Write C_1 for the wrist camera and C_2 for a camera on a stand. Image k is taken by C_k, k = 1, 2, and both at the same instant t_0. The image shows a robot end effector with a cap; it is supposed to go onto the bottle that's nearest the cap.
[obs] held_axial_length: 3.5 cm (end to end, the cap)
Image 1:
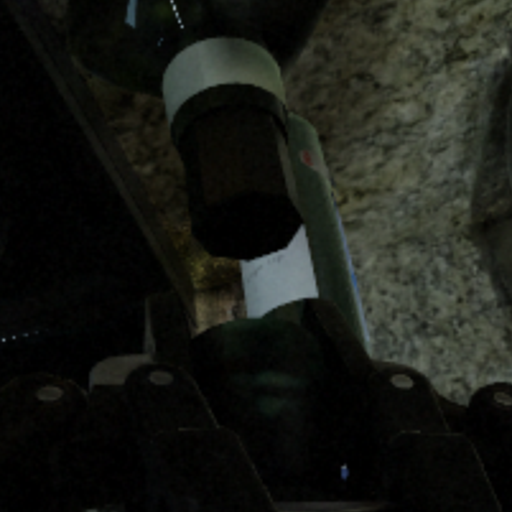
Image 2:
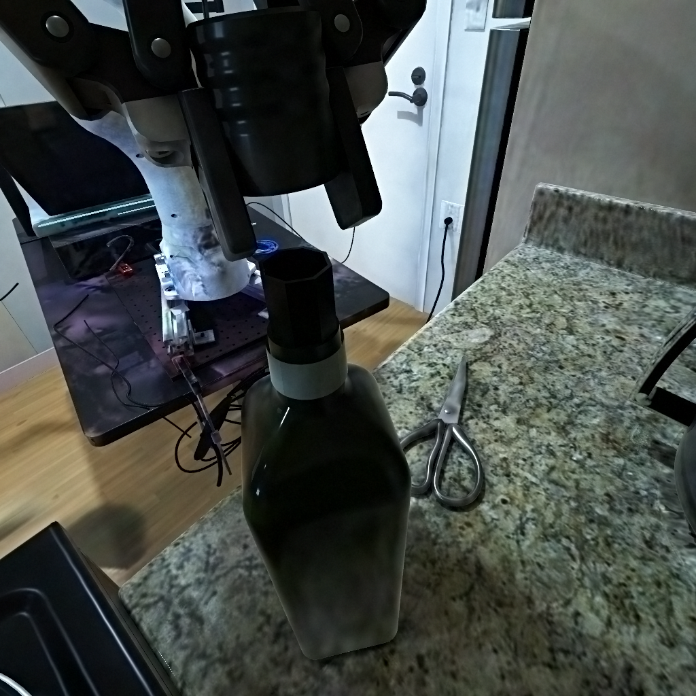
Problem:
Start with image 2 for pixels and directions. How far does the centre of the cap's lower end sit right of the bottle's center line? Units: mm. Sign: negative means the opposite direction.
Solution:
0.4
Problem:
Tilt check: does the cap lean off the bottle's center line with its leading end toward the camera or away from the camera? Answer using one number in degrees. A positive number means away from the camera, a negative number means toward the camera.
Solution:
-5
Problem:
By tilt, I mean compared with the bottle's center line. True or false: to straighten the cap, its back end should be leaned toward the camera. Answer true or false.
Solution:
true
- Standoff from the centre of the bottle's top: 30.2 mm
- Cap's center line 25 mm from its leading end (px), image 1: (261, 469)
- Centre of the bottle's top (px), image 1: (247, 227)
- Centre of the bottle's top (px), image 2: (294, 263)
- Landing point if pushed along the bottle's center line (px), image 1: (234, 248)
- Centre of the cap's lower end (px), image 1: (250, 363)
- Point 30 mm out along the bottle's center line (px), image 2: (281, 171)
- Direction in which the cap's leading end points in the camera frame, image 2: [0.12, 0.81, 0.58]
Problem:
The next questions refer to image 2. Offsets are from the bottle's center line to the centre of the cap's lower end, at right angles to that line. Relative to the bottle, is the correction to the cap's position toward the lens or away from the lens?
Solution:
Away from the lens
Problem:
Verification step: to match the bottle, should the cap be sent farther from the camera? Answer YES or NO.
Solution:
YES
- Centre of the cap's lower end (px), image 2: (284, 179)
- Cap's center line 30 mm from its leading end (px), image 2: (257, 45)
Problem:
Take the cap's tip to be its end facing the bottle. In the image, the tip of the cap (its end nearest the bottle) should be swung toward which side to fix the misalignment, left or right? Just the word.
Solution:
left
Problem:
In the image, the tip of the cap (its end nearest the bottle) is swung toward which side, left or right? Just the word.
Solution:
right
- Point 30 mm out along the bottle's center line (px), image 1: (265, 343)
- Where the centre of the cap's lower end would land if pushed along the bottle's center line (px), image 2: (297, 275)
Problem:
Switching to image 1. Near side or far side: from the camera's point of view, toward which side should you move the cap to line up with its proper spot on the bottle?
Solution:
Near side
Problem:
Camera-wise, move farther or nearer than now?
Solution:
Nearer
